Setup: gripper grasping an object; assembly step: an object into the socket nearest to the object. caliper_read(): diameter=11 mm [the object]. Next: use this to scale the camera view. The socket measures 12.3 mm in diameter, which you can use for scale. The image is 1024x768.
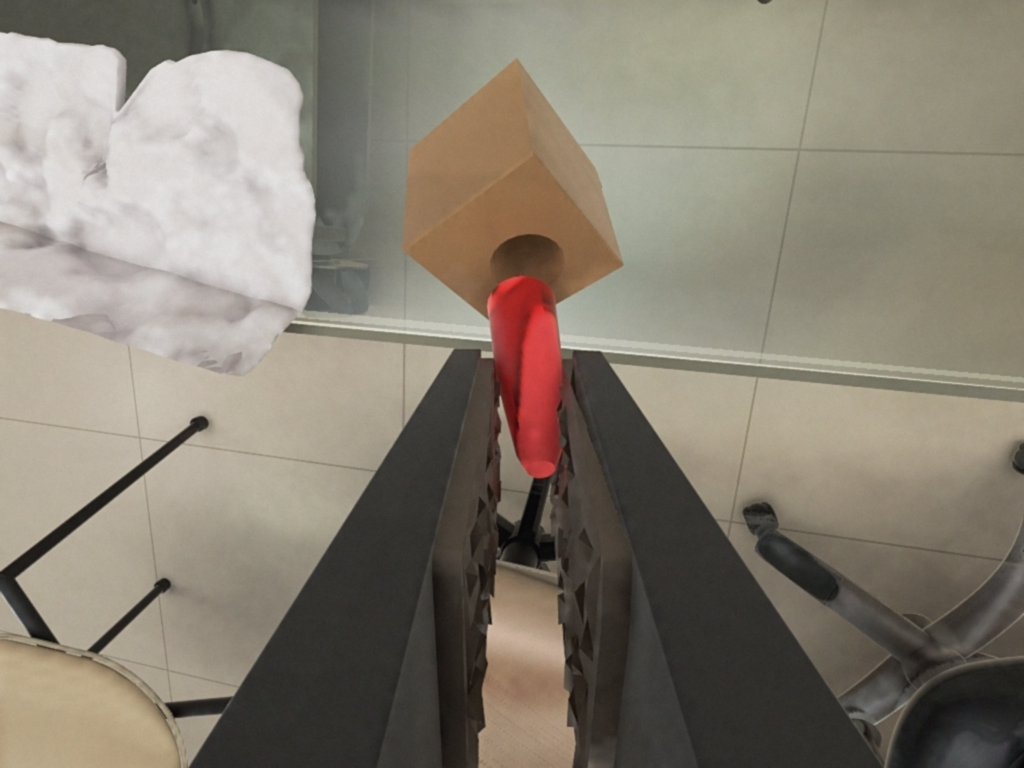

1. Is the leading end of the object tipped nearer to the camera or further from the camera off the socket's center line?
Further
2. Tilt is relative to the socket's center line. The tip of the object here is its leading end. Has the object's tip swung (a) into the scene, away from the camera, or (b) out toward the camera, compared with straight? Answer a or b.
a
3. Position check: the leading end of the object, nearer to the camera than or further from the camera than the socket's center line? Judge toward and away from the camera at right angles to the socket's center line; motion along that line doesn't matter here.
Further
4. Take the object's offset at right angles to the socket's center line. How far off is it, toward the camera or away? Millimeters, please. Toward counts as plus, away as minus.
-3.0 mm
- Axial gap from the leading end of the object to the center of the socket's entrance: 5.9 mm
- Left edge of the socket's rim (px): [489, 270]
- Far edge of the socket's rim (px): [530, 292]
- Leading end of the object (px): [521, 305]
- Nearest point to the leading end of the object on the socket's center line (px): [530, 290]
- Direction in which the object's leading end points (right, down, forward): [-0.06, -0.72, 0.70]
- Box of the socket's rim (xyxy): [489, 233, 565, 292]
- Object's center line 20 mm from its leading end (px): [532, 395]
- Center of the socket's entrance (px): [527, 265]
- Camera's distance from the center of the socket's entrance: 9.0 cm
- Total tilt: 8°
